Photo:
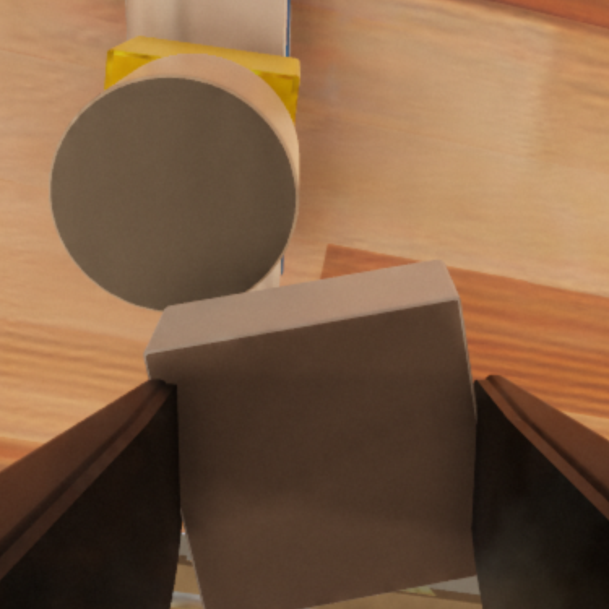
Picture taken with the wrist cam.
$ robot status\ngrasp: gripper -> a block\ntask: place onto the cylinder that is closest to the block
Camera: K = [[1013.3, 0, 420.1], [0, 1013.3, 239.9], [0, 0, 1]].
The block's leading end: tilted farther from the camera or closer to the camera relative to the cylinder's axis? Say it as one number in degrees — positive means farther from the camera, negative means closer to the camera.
1.1
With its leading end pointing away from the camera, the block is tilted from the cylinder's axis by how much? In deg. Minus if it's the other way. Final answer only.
1.1
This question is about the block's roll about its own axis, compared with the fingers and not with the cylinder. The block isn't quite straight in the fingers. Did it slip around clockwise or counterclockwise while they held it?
It slipped around counterclockwise, 10.6 degrees.
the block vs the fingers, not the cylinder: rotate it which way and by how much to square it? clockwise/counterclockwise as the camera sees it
clockwise, 10.6°
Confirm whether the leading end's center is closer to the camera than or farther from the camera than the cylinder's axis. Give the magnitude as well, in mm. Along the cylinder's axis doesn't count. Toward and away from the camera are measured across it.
Farther, 14.8 mm
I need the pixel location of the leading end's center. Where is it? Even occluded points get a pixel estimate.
(328, 407)
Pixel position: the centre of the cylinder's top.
(175, 198)
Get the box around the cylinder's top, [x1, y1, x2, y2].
[46, 74, 298, 314]
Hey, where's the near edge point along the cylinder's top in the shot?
(191, 75)
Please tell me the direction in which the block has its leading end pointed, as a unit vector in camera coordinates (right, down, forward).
[-0.10, -0.24, 0.97]
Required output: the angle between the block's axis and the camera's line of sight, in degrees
23.3°
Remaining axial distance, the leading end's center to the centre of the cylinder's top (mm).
Hard to tell when looking along the axis: roughly 12 to 26 mm. A look from the side would settle it.
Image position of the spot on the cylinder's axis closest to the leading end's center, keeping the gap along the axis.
(148, 248)
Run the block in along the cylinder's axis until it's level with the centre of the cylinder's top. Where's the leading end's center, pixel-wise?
(323, 333)
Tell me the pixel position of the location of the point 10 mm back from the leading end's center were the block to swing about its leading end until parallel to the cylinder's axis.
(331, 450)
